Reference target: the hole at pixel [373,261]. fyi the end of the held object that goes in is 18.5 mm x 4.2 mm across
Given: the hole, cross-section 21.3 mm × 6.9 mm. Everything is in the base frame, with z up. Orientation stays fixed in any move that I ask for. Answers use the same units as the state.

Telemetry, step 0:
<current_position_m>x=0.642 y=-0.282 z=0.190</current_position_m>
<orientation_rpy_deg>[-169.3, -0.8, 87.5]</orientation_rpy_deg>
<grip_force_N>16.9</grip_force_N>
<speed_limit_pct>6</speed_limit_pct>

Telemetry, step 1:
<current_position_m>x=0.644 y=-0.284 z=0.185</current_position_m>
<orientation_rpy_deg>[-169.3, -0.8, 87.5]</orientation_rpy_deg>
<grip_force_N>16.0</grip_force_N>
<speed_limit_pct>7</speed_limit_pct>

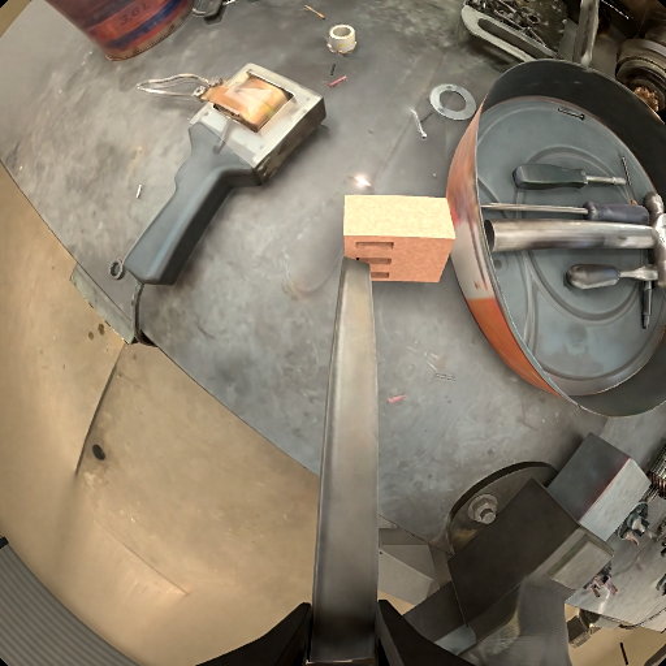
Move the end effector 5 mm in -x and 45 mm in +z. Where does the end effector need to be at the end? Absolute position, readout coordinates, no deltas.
x=0.639 y=-0.284 z=0.230

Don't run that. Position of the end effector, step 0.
x=0.642 y=-0.282 z=0.190
